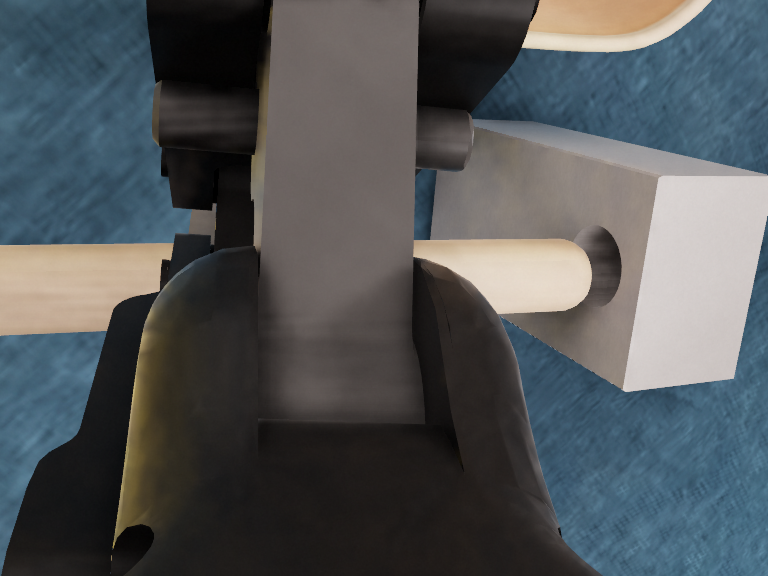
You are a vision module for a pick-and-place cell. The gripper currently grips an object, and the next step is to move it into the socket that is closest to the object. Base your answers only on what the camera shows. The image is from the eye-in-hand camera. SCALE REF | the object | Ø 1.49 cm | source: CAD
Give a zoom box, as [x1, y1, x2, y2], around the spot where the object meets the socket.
[480, 130, 690, 340]
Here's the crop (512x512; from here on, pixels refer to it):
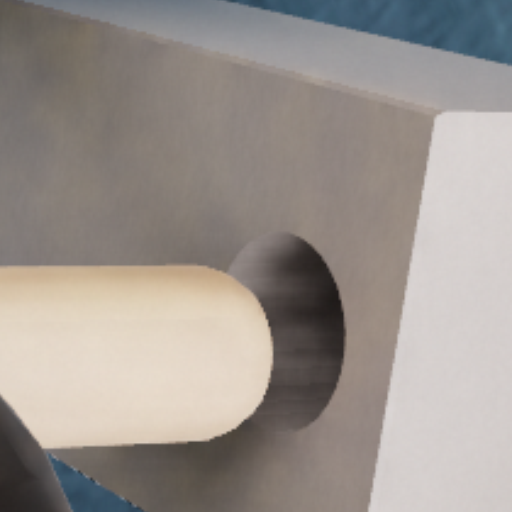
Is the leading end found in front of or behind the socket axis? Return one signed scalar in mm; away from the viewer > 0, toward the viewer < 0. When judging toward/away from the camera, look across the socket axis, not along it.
0.4
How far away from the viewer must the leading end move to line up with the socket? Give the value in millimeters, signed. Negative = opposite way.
-0.4
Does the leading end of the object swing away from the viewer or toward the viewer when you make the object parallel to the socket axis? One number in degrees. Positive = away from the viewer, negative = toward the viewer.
2
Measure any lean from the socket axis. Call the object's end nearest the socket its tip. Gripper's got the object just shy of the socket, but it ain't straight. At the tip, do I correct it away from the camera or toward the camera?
Away
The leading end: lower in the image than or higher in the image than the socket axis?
Lower
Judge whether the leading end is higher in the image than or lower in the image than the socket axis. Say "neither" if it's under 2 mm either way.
neither
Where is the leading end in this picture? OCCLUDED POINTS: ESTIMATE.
(244, 351)
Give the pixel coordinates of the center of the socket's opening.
(278, 332)
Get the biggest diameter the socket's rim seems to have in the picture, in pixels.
201
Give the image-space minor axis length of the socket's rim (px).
128
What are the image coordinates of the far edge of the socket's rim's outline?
(216, 336)
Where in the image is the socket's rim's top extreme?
(273, 231)
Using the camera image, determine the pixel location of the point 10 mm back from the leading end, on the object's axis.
(145, 354)
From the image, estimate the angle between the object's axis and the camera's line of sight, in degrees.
54
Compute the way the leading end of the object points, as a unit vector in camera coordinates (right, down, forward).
[0.92, -0.03, 0.39]
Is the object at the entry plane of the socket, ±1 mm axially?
No
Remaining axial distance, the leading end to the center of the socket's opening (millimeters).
3.4 mm
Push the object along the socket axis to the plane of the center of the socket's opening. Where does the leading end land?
(275, 350)
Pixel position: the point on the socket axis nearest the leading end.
(246, 334)
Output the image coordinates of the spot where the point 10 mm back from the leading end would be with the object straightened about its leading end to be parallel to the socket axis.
(147, 356)
